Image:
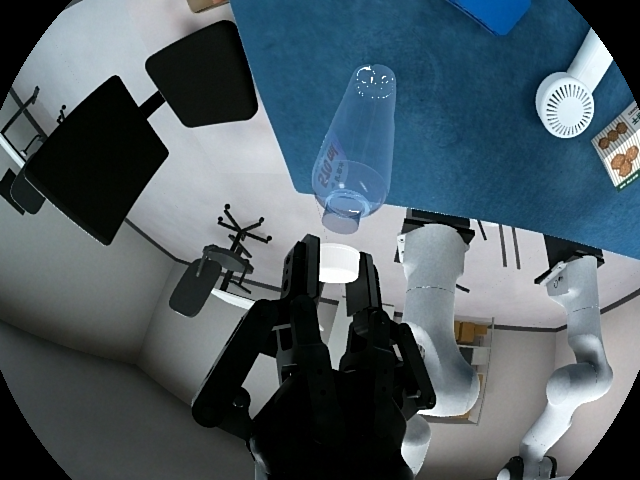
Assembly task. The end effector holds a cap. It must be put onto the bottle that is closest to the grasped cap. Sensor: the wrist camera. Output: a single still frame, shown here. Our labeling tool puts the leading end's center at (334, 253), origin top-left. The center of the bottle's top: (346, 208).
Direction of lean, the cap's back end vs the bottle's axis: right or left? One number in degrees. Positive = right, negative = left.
10
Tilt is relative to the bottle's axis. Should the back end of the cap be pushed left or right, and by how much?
Left, 10°
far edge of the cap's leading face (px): (331, 262)
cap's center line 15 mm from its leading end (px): (332, 277)
